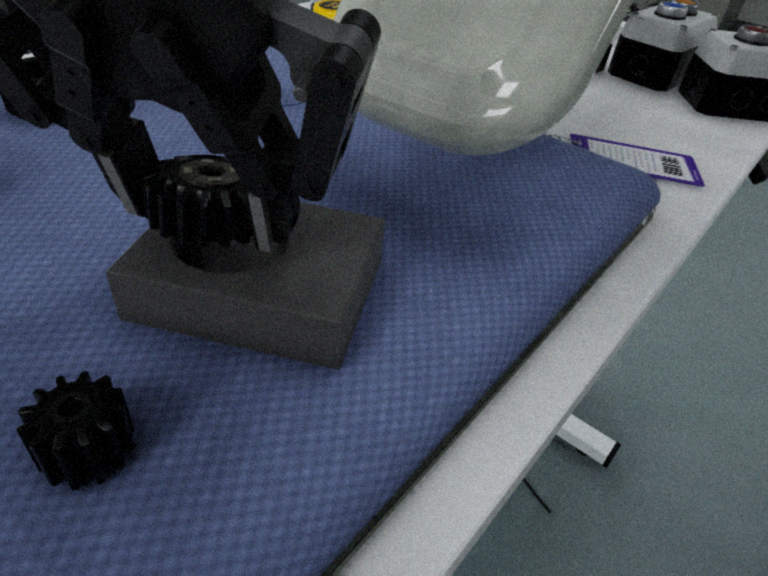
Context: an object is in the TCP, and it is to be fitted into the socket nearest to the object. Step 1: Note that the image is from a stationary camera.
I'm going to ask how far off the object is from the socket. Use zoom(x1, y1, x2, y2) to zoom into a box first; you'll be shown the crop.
zoom(70, 80, 380, 390)
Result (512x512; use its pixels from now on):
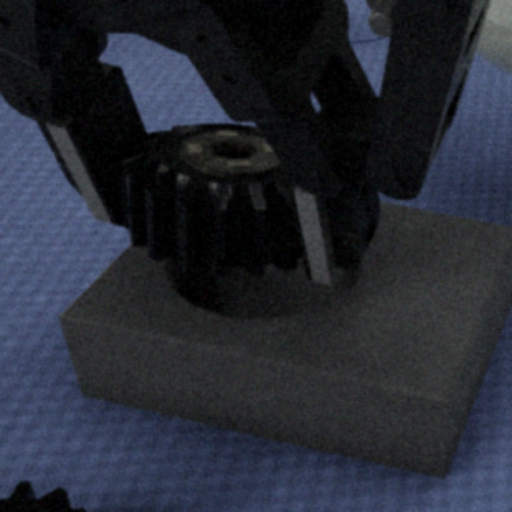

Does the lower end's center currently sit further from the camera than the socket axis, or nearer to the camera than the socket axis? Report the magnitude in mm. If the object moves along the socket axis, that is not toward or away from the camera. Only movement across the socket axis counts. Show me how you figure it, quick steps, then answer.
Lower end at (232, 229), socket at (268, 257)
Gap along the axis ≈ 10.4 mm
Pushed straight in, it lands at (236, 261)
Its miss has a component of 1.7 px nearer to the camera
Scale that way ≈ 2.14 px/mm
Offset = 1.7 / 2.14 = 0.8 mm
Answer: nearer, 0.8 mm

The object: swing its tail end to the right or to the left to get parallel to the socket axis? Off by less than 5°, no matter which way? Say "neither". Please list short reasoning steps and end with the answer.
Lower end at (232, 229)
20 mm back along its center line: (233, 158)
If it were straight, that would be at (222, 162)
The difference has a component of 10.5 px to the right
At about 4.17 px/mm, that's 10.5 / 4.17 = 2.5 mm
Its tail end leans asin(2.5 / 20) = 7° that way, so its lower end points to the left
Answer: left

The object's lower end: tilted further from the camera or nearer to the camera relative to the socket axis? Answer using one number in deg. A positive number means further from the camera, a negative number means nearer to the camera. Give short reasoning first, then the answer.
Lower end at (232, 229)
20 mm back along its center line: (233, 158)
If it were straight, that would be at (222, 162)
The difference has a component of 3.9 px further from the camera
At about 2.02 px/mm, that's 3.9 / 2.02 = 1.9 mm
Its tail end leans asin(1.9 / 20) = 5° that way, so its lower end points nearer to the camera
Answer: -5

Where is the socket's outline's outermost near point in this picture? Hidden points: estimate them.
(276, 318)

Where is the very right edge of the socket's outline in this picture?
(365, 248)

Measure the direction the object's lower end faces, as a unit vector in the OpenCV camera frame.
[-0.18, 0.83, 0.54]

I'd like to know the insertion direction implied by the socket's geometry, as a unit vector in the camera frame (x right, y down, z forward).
[-0.08, 0.76, 0.65]

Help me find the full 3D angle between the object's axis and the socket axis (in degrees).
9°
